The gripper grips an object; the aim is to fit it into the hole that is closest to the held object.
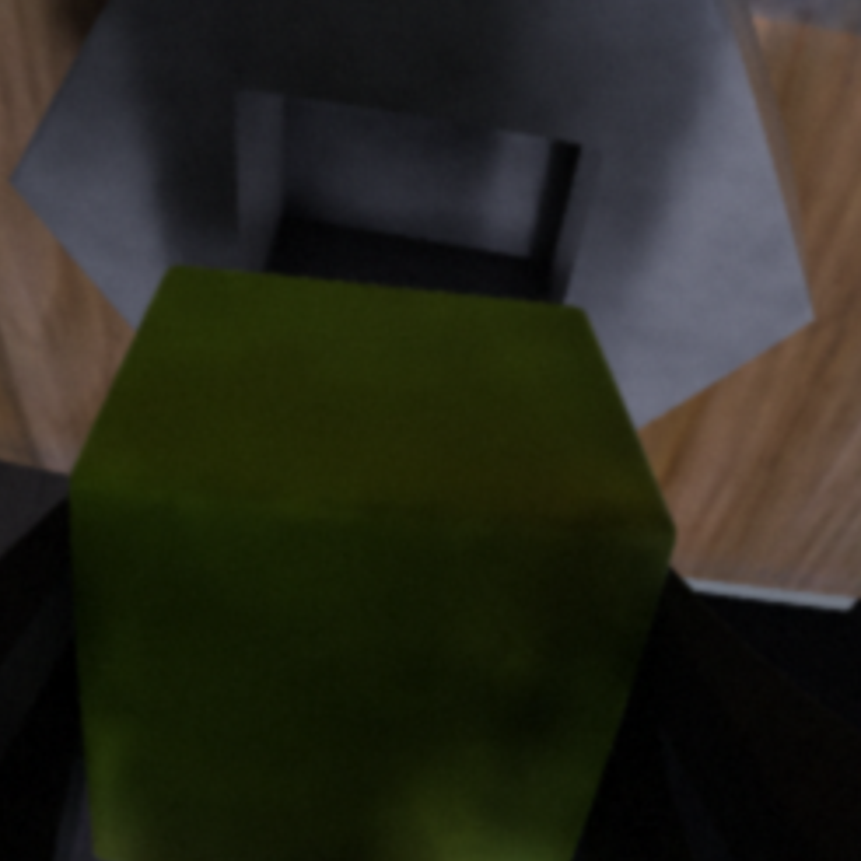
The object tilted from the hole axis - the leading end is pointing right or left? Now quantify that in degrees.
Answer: left, 6°
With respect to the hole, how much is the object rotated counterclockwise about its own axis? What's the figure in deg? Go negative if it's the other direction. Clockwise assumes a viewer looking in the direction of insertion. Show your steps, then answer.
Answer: Across its leading end, its midline runs from x=160, y=443 to x=550, y=481
Matched to the hole, that would run from x=160, y=445 to x=550, y=480
So it's rolled about 0°
=> 0
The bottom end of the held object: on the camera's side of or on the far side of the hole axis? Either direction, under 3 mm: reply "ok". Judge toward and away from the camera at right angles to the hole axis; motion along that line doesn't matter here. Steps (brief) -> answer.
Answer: Leading end at x=356, y=464, hole at x=403, y=248
Gap along the axis ≈ 45.2 mm
Pushed straight in, it lands at x=405, y=245
Its miss has a component of 4.1 px towards the camera
Scale that way ≈ 4.13 px/mm
Offset = 4.1 / 4.13 = 1.0 mm
=> ok
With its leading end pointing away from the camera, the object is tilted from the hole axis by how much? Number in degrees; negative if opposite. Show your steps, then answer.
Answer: If it were straight, the object would be seen about 57° from end-on
It's seen about 31° from end-on
Its back end leans 57 - 31 = 26° towards the camera, so its leading end points away from the camera
=> 26
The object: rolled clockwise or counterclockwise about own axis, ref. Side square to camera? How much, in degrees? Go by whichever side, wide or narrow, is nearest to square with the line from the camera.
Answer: clockwise, 4°
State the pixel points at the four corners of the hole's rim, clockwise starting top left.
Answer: x=234, y=87, x=606, y=148, x=541, y=381, x=243, y=328
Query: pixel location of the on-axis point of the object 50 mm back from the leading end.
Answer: x=349, y=707
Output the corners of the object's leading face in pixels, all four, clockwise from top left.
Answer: x=166, y=259, x=587, y=303, x=516, y=629, x=159, y=597
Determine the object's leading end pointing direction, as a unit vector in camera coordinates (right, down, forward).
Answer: [-0.01, -0.39, 0.92]
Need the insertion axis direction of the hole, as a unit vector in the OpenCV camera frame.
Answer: [0.16, -0.73, 0.67]
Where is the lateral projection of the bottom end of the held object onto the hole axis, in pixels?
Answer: x=354, y=467
